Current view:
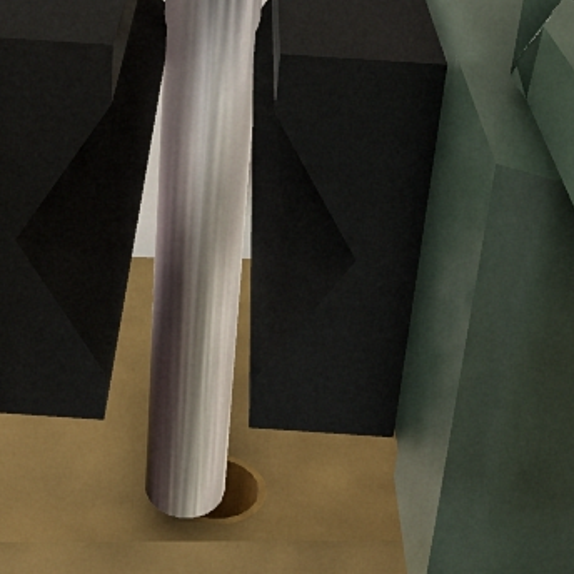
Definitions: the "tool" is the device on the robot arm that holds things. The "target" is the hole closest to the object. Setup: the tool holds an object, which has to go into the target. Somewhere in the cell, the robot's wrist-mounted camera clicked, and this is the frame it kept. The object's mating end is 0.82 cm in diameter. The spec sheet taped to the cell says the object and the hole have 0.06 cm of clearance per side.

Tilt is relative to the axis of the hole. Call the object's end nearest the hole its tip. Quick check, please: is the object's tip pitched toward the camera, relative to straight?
No

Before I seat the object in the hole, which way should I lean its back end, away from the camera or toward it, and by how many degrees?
Away from the camera, by 5 degrees.

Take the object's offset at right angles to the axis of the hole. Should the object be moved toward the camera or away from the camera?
away from the camera

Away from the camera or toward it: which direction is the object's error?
Toward the camera.

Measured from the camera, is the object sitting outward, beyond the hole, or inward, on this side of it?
Inward

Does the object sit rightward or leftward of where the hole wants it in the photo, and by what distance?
Leftward, 3.1 mm

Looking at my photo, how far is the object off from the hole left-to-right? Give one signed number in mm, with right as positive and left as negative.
-3.1 mm
